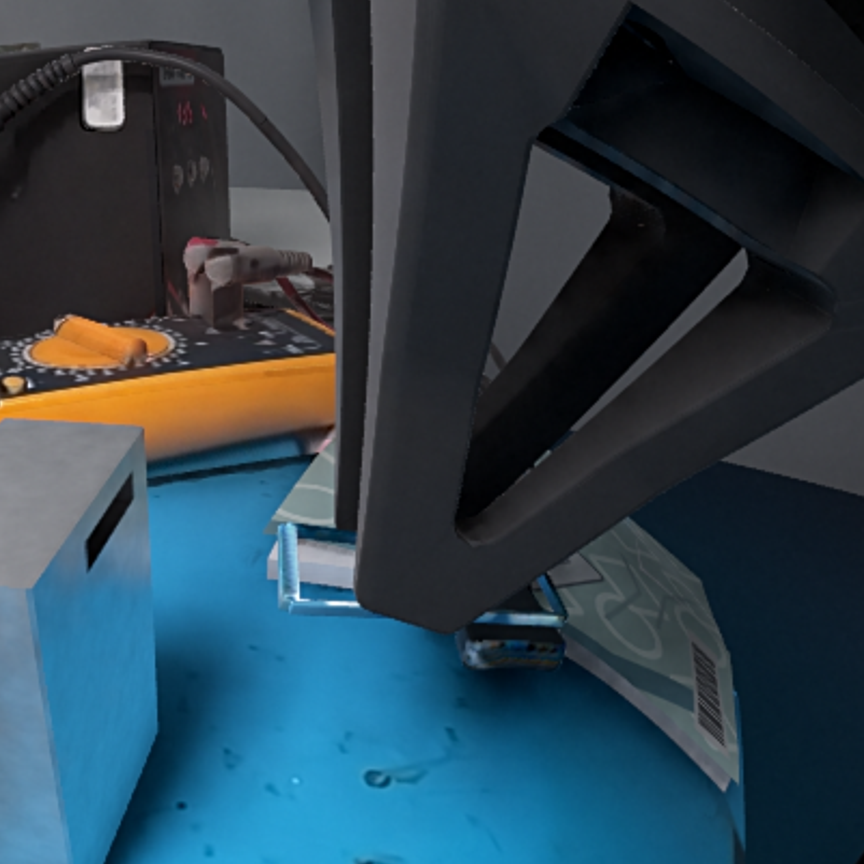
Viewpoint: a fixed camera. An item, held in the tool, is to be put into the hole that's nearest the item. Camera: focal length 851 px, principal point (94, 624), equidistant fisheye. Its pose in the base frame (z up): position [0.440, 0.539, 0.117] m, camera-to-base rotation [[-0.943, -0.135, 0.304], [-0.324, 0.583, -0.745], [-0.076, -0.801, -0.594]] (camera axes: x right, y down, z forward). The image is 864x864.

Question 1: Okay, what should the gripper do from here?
Swing the item's tail end 13° to the near side, pivoting on its leading end. Roll it 7° clockwise, as seen from its tail end. Move the item 3.5 mm toward the top of the picture and 2.4 mm to the far side. Then guide it straight in.
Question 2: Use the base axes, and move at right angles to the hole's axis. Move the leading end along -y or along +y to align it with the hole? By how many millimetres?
-y, 3.8 mm
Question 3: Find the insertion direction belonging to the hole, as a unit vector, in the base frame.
[1.00, 0.00, 0.00]
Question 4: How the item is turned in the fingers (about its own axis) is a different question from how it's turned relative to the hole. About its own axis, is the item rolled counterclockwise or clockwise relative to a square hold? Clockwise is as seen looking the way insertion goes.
counterclockwise
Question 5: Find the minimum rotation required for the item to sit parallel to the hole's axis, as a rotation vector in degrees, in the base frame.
[0, 8, -10]
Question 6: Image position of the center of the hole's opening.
(111, 518)
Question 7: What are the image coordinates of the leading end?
(278, 564)
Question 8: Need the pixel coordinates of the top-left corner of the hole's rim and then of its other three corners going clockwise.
(131, 472), (133, 499), (88, 571), (86, 541)
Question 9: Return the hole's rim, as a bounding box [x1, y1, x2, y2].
[86, 472, 133, 571]
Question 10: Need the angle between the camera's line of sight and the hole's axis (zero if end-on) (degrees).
73°
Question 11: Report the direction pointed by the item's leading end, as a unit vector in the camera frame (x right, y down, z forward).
[-0.99, -0.13, 0.08]
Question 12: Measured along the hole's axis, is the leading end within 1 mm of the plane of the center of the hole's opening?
no
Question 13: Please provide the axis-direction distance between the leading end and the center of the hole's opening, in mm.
23.9 mm
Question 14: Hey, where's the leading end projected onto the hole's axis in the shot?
(283, 538)
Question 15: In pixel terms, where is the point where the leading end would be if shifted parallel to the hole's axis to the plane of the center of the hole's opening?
(103, 543)
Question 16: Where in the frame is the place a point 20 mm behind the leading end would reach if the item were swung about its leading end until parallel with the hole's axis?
(431, 584)
